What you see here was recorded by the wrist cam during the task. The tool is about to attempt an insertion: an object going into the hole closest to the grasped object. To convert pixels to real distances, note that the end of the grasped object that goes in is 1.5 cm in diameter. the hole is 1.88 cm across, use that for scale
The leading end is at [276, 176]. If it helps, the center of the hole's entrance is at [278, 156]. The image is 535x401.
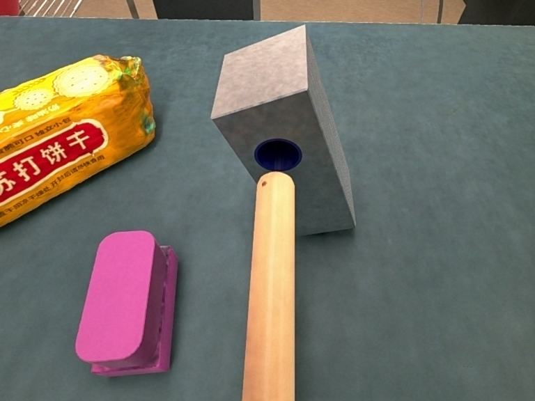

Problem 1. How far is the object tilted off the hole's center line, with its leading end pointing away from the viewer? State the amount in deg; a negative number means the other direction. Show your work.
If it were straight, the object would be seen about 51° from end-on
It's seen about 56° from end-on
Its rear end leans 56 - 51 = 5° away from the viewer, so its leading end points toward the viewer
Answer: -5
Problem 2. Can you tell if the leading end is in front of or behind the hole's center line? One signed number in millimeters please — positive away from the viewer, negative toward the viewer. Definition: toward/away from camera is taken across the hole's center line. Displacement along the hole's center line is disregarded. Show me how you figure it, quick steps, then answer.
Leading end at [276, 176], hole at [278, 156]
Gap along the axis ≈ 16.2 mm
Pushed straight in, it lands at [277, 147]
Its miss has a component of 8.4 px toward the viewer
Scale that way ≈ 1.58 px/mm
Offset = 8.4 / 1.58 = 5.3 mm
Answer: -5.3
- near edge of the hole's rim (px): [278, 140]
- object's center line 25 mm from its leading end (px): [274, 233]
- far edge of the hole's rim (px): [277, 169]
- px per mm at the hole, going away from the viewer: 1.5
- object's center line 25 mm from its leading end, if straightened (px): [273, 230]
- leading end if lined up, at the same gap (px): [276, 184]
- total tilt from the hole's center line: 5°
